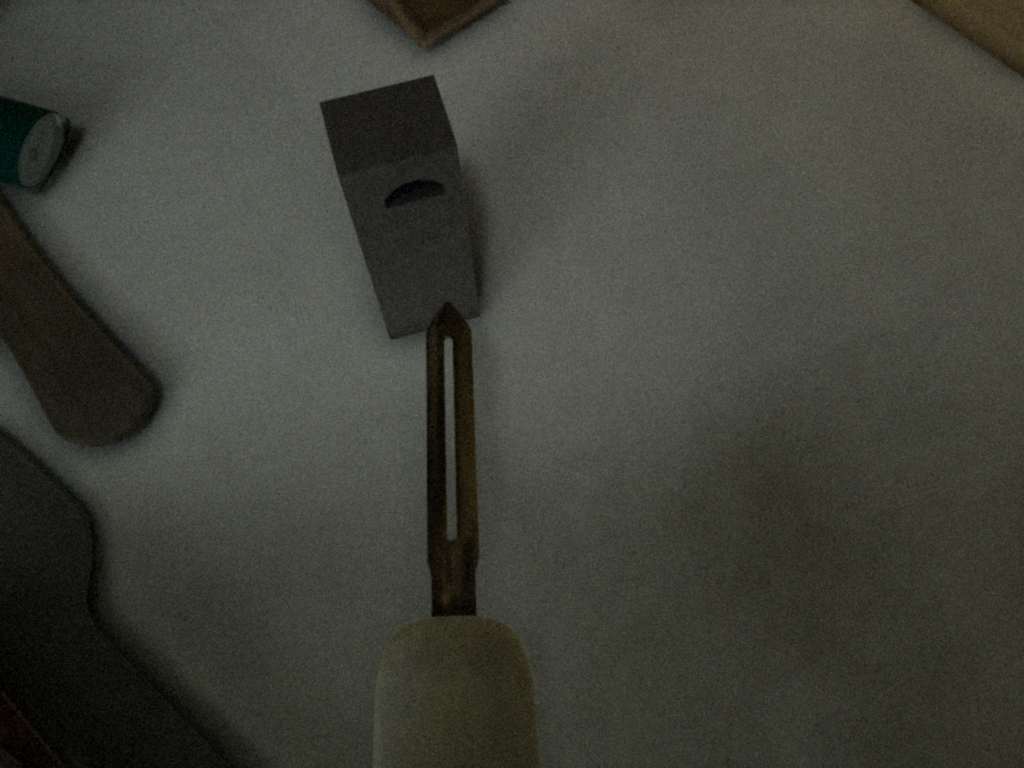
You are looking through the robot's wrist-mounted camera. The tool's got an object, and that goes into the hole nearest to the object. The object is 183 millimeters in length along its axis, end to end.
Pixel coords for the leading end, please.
(447, 302)
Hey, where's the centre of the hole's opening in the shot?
(413, 191)
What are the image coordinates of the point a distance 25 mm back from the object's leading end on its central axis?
(449, 404)
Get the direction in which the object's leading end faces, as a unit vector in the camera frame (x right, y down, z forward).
[-0.05, -0.89, 0.46]
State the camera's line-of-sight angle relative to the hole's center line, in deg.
52
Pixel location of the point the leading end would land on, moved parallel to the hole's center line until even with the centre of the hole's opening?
(414, 191)
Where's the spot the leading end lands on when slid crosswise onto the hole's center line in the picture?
(446, 301)
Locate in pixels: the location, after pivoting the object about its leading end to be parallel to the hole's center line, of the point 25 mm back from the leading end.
(477, 401)
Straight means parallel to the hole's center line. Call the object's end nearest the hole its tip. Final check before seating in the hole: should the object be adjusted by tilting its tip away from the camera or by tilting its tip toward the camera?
It should be adjusted by tilting its tip 2° toward the camera.
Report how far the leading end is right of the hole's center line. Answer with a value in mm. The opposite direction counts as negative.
0.2
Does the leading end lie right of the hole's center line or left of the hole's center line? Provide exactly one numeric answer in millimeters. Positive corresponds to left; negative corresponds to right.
-0.2
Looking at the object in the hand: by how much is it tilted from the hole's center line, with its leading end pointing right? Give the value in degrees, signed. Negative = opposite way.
13
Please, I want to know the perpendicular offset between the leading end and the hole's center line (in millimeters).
0.3
